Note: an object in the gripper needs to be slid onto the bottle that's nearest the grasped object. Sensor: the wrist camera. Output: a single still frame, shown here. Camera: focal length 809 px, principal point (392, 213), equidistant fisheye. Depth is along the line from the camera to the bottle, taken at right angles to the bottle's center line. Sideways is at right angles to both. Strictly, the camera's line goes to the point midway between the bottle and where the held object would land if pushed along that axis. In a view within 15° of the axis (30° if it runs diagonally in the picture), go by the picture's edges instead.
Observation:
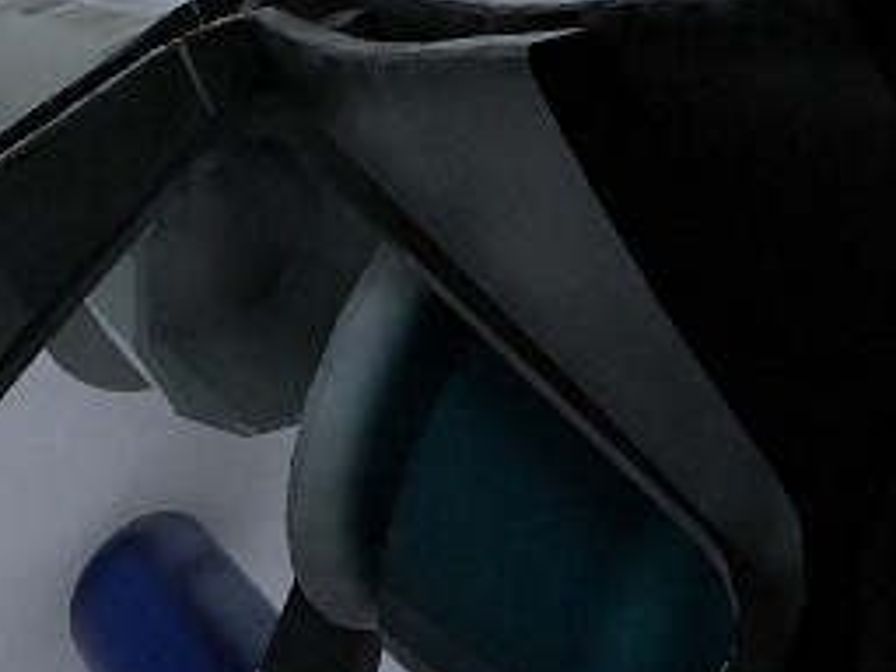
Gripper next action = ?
Shift the object 2.9 mm down in the image and 1.5 mm closer to the camera. Then guide it straight on.
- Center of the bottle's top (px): (292, 284)
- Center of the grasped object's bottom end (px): (513, 373)

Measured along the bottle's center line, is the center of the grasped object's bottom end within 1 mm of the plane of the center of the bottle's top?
No
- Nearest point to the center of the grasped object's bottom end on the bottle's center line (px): (481, 402)
